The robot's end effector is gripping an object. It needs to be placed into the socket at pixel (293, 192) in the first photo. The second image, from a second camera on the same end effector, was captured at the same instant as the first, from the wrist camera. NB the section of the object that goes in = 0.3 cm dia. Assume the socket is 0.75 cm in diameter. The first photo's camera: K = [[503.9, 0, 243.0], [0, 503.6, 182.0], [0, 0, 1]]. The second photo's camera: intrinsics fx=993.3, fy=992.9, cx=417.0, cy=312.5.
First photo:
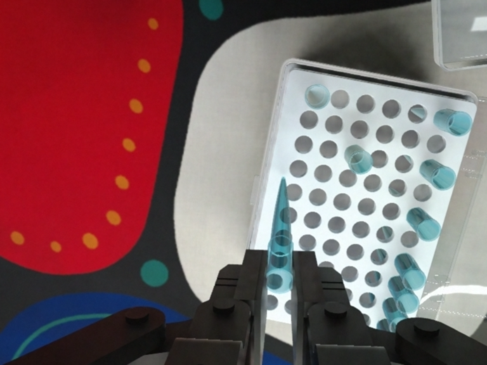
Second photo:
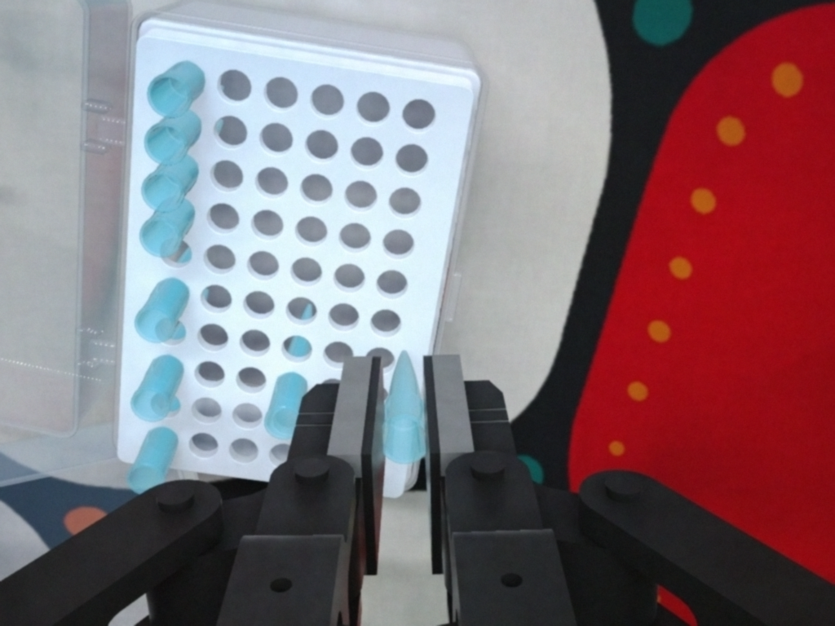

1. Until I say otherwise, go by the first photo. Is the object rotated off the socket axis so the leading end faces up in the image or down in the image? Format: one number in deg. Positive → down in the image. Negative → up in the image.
-12
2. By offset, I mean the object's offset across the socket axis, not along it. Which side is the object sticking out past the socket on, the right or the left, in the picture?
left
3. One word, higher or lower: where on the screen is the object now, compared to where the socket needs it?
higher
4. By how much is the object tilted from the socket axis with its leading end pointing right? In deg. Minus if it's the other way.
1
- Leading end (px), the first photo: [283, 177]
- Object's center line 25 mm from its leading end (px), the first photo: [282, 206]
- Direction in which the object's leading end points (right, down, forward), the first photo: [0.09, -0.44, 0.90]
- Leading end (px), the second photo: [404, 352]
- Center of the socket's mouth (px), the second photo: [385, 324]
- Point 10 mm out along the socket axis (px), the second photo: [384, 340]
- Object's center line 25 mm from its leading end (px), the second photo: [404, 377]
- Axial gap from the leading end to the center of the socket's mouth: 2.5 mm
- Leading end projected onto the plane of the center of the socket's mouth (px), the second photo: [404, 348]
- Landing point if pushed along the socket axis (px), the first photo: [283, 176]
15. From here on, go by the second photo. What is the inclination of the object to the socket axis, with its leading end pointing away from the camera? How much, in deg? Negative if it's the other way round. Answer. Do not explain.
12
